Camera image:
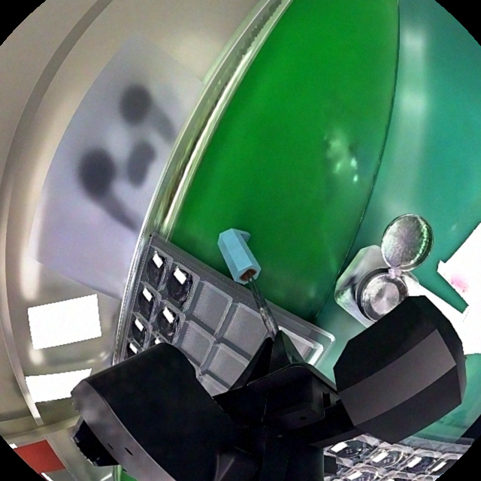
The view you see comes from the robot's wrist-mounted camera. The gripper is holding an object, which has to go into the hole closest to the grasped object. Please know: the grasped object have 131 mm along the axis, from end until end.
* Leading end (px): (247, 273)
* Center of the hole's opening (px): (248, 275)
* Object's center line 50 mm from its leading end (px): (269, 320)
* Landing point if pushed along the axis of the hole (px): (247, 272)
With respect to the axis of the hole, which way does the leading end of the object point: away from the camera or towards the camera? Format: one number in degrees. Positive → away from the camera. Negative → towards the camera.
-4.5
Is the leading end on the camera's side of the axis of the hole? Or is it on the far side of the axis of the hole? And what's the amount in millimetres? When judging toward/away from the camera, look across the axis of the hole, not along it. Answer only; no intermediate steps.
Camera's side, 4.1 mm
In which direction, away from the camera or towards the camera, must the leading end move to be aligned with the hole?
Away
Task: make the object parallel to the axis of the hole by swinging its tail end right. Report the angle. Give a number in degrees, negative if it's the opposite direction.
3.2
